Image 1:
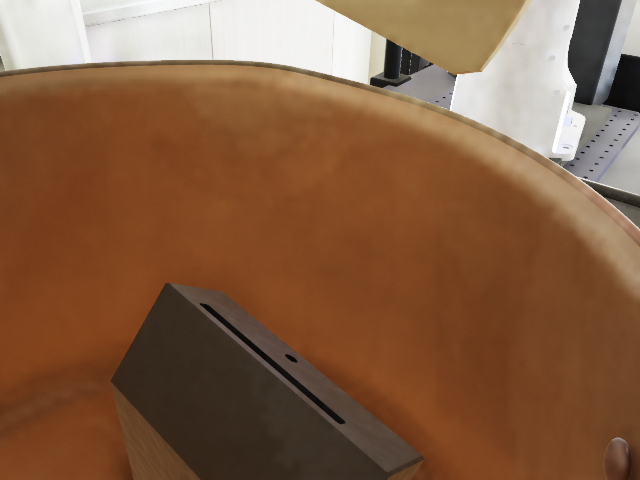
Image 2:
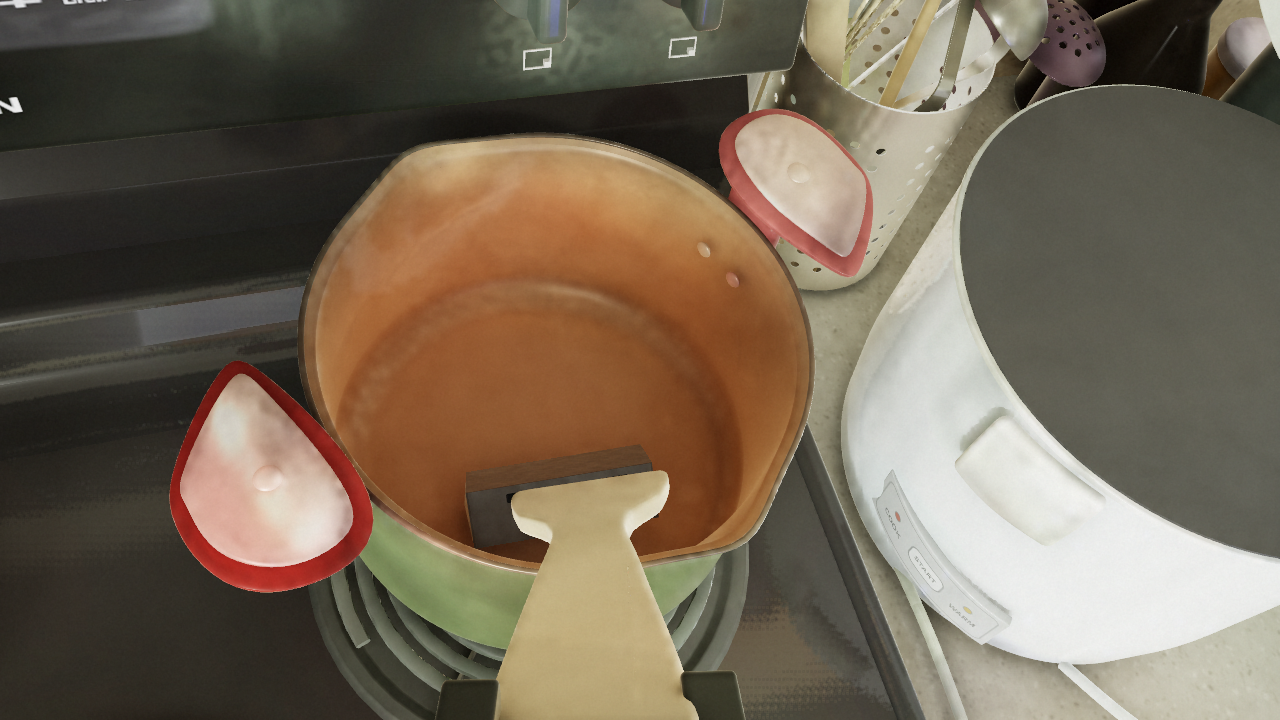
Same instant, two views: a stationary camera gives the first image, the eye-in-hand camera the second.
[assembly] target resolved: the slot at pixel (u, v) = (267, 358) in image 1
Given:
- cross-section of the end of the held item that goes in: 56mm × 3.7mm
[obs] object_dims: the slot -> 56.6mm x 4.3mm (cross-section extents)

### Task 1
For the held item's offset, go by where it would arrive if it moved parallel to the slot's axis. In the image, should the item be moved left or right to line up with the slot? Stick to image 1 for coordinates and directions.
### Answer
Right
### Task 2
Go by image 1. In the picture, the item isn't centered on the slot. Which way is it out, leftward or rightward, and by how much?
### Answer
Leftward, 18 mm
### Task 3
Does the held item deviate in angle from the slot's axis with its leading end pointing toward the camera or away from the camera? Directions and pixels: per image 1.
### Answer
away
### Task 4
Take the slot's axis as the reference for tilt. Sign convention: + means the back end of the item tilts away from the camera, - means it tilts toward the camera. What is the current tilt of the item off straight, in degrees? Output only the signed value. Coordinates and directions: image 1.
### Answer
-11
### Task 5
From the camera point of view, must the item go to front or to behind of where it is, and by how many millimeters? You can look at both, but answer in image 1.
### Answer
To behind, 20 mm
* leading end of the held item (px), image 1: (375, 33)
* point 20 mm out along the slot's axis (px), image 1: (303, 297)
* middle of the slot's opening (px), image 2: (568, 488)
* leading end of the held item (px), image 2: (591, 482)
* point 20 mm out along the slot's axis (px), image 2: (572, 501)
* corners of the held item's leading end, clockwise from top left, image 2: (527, 489), (653, 470), (654, 476), (528, 494)
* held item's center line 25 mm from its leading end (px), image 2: (590, 491)
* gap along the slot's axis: 85 mm
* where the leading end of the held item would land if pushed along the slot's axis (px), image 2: (571, 431)
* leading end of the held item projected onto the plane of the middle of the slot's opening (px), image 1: (194, 346)
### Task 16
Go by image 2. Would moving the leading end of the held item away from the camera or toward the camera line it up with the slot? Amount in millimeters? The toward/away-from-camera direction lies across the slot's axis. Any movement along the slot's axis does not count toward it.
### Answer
25 mm away
